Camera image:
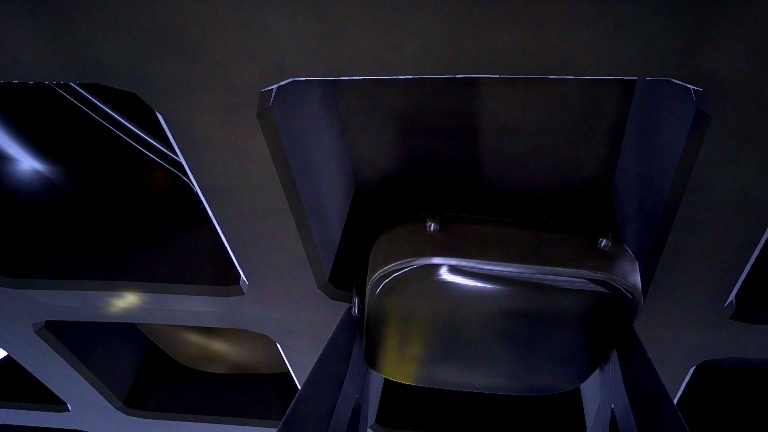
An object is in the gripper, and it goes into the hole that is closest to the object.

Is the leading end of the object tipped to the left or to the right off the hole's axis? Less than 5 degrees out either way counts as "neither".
neither

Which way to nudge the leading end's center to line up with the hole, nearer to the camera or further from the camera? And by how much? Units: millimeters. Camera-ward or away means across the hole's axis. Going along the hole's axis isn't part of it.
Nearer, 10 mm

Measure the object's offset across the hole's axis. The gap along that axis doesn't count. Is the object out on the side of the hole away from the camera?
Yes

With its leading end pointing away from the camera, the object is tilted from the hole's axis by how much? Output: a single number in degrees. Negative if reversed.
-3

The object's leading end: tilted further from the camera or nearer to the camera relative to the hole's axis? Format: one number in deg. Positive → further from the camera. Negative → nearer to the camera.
-3

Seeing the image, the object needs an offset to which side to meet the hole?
The left

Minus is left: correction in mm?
-3 mm

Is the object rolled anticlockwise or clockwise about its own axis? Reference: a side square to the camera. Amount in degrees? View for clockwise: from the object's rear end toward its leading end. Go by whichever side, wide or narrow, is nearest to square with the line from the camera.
Clockwise, 9 degrees

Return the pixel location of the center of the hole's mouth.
[475, 219]

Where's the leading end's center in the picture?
[488, 279]

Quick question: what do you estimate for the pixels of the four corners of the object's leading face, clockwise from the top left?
[389, 199], [638, 223], [562, 338], [376, 321]

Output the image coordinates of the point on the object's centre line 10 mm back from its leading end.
[488, 333]

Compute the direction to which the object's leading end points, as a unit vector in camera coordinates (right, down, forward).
[0.08, -0.85, 0.52]

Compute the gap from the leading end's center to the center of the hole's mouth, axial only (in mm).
5 mm

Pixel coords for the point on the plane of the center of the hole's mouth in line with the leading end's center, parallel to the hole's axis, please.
[489, 253]

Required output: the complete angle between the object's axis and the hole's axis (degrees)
3 degrees
